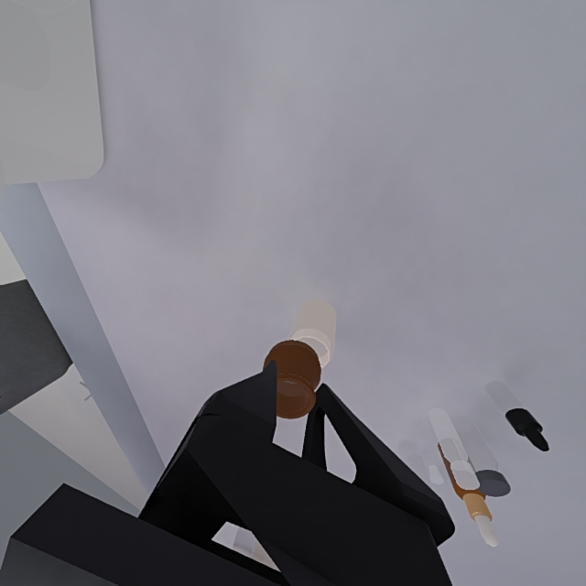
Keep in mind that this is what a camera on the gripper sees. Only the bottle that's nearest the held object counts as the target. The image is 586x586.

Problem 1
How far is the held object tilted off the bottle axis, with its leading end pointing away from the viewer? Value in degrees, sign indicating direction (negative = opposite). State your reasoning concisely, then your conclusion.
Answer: Leading end at (293, 362)
30 mm back along its center line: (288, 394)
If it were straight, that would be at (282, 395)
The difference has a component of 3.1 px toward the viewer
At about 1.15 px/mm, that's 3.1 / 1.15 = 2.7 mm
Its tail end leans asin(2.7 / 30) = 5° that way, so its leading end points away from the viewer
Final answer: +5
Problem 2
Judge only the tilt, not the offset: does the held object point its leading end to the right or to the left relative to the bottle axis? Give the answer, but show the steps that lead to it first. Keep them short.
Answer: Leading end at (293, 362)
30 mm back along its center line: (288, 394)
If it were straight, that would be at (282, 395)
The difference has a component of 5.0 px to the right
At about 1.65 px/mm, that's 5.0 / 1.65 = 3.0 mm
Its tail end leans asin(3.0 / 30) = 6° that way, so its leading end points to the left
Final answer: Left
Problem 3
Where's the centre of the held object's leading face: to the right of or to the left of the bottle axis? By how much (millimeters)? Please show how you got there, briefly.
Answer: Leading end at (293, 362), bottle at (308, 353)
Gap along the axis ≈ 18.1 mm
Pushed straight on, it lands at (297, 347)
Its miss has a component of 11.9 px to the left
Scale that way ≈ 1.24 px/mm
Offset = 11.9 / 1.24 = 9.6 mm
Final answer: 9.6 mm left
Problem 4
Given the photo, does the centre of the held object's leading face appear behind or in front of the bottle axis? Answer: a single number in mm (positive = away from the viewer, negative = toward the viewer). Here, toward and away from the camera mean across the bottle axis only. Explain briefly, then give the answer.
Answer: Leading end at (293, 362), bottle at (308, 353)
Gap along the axis ≈ 18.1 mm
Pushed straight on, it lands at (297, 347)
Its miss has a component of 2.8 px toward the viewer
Scale that way ≈ 0.98 px/mm
Offset = 2.8 / 0.98 = 2.9 mm
Final answer: -2.9
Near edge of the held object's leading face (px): (298, 340)
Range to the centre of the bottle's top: 18.2 cm
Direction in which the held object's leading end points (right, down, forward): [0.10, -0.33, 0.94]
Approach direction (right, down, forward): [0.21, -0.39, 0.90]
